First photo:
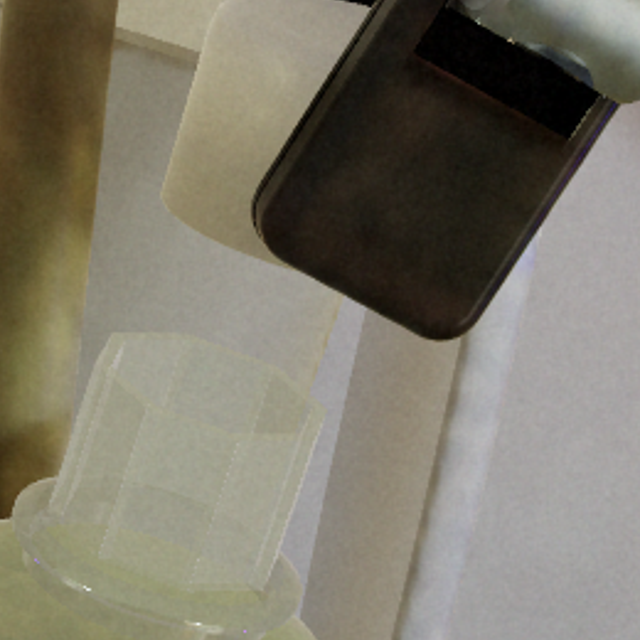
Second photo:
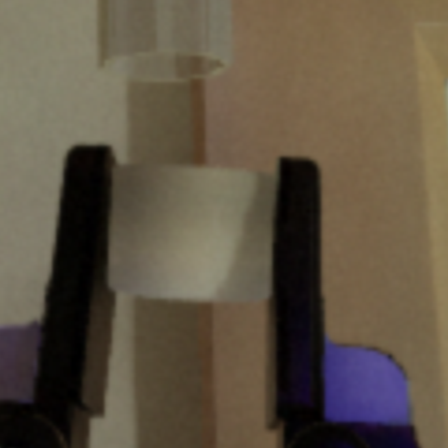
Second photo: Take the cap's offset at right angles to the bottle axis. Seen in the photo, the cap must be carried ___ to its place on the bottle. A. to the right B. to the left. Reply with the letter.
B

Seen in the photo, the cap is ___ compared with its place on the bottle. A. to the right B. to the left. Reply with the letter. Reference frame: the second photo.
A

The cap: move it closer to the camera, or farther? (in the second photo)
Farther

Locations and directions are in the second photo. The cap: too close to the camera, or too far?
Too close

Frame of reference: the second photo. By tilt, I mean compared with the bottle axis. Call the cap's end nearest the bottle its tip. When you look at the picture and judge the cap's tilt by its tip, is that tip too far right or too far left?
The tip is too far right.

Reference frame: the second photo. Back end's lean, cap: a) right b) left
b

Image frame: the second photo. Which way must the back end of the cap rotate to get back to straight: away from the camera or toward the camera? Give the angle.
Toward the camera, 2°
